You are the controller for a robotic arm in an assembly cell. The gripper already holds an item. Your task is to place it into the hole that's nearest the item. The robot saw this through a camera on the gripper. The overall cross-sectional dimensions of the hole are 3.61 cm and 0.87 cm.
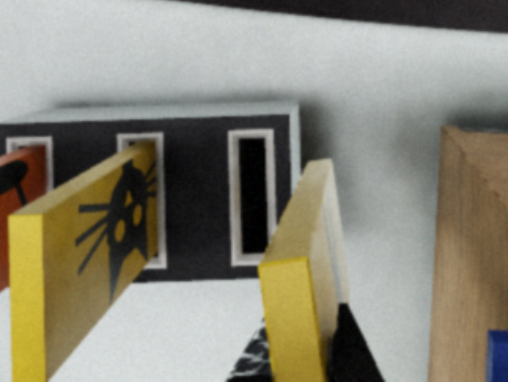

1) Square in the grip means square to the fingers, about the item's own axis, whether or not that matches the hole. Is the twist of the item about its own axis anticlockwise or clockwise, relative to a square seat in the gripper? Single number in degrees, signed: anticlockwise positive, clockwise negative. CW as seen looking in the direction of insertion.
7

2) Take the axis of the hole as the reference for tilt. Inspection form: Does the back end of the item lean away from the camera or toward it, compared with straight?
The back end leans 5° toward the camera.

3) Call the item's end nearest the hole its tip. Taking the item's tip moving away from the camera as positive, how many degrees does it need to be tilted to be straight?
-5°

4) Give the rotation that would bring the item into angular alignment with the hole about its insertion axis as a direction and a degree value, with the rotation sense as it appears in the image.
clockwise 7 deg

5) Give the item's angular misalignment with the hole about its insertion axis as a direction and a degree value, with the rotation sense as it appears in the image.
anticlockwise 7 deg

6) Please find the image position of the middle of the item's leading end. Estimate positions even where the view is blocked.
(328, 220)

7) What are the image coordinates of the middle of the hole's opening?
(252, 197)

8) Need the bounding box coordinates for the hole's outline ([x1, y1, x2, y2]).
[233, 135, 271, 259]

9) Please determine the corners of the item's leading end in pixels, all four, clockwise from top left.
(307, 161), (331, 157), (349, 280), (324, 284)

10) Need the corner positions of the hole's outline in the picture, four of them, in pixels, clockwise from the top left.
(233, 136), (267, 135), (271, 258), (237, 259)

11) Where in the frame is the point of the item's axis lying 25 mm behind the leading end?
(324, 246)

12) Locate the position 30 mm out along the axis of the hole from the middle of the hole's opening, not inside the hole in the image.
(233, 231)

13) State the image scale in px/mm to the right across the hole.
3.3

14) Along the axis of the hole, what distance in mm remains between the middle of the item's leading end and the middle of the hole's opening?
16 mm

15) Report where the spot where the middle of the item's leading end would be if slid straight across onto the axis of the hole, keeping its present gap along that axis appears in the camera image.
(243, 214)

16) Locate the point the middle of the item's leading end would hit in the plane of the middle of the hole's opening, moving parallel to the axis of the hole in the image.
(330, 203)

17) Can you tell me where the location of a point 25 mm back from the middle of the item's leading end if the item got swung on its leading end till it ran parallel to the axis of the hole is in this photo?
(323, 255)
